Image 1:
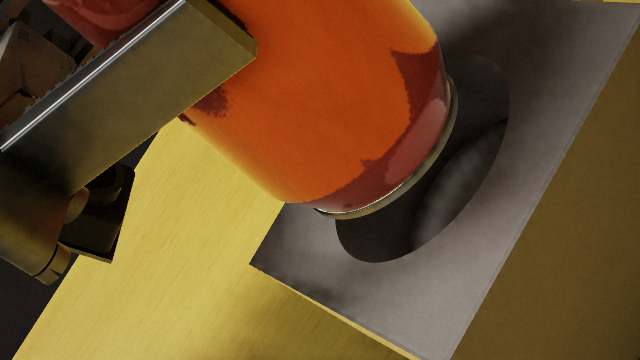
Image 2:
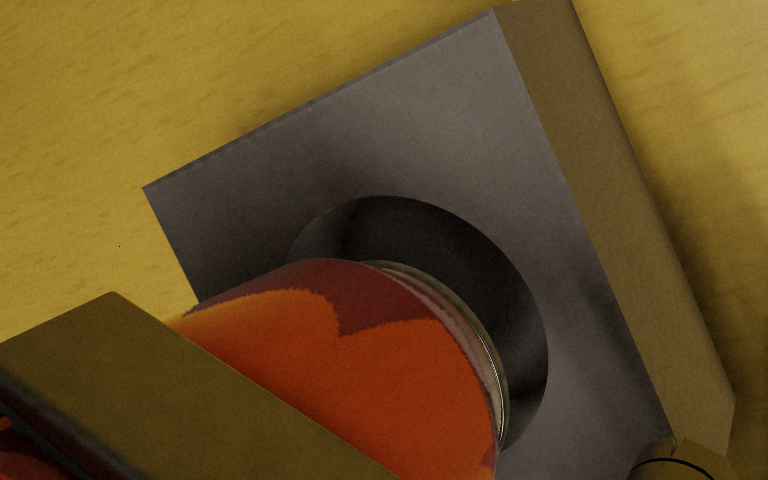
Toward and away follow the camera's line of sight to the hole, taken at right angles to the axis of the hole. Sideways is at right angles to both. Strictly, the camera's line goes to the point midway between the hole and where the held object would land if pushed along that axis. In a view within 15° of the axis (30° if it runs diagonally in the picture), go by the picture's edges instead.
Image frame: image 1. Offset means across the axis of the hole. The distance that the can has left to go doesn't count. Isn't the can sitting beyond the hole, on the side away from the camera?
Yes

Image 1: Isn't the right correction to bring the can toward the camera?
Yes

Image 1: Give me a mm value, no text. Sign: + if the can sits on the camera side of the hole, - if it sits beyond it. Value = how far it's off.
-4.7

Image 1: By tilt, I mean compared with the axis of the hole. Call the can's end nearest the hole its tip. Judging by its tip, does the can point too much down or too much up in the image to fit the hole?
down

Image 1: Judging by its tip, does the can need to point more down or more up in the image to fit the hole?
up

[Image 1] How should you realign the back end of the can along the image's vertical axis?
Tilt it down

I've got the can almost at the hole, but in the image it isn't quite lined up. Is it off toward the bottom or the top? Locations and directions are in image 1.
bottom

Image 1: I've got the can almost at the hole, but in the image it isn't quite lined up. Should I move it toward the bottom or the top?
top

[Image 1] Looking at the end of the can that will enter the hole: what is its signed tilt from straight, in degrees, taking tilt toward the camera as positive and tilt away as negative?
-4°

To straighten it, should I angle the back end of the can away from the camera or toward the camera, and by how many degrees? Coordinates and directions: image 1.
Away from the camera, 4 degrees

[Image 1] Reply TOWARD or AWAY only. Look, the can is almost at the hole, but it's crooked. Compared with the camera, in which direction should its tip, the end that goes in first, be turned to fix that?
TOWARD
